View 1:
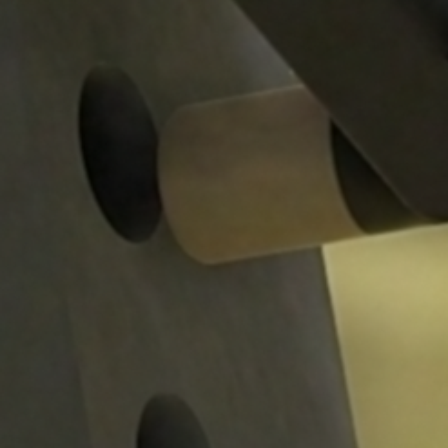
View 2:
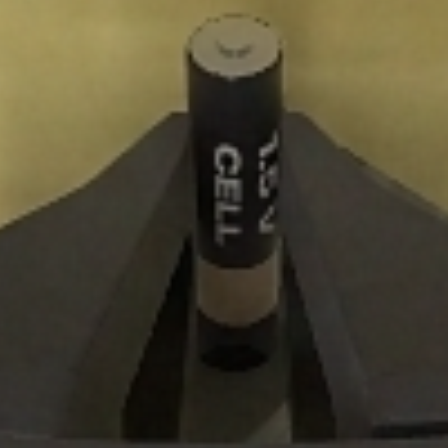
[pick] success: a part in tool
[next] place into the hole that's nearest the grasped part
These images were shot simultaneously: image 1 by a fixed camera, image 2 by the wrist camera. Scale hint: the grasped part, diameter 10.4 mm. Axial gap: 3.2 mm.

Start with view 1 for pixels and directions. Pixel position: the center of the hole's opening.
(121, 152)
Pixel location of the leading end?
(188, 186)
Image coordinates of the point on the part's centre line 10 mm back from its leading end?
(330, 161)
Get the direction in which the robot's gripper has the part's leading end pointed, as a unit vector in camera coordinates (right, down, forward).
[-0.93, 0.19, 0.33]
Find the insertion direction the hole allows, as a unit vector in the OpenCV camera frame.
[-0.91, 0.23, 0.36]
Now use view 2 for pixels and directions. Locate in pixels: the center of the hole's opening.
(234, 332)
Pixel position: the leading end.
(236, 295)
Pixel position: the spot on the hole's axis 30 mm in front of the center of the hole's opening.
(233, 189)
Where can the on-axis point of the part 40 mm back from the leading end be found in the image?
(235, 69)
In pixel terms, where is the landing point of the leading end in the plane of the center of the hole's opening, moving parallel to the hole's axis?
(236, 308)
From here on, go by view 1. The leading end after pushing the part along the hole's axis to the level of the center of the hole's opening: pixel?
(143, 195)
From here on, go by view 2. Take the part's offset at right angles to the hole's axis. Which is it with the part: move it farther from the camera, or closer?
Move it closer to the camera, 3.6 mm.
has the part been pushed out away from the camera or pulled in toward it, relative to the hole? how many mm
pushed out away from the camera, 3.6 mm
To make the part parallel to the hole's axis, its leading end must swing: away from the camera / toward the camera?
Away
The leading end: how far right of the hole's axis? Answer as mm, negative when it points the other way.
0.3
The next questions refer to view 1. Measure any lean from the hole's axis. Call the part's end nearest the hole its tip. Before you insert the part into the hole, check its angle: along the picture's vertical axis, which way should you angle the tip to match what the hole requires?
Down
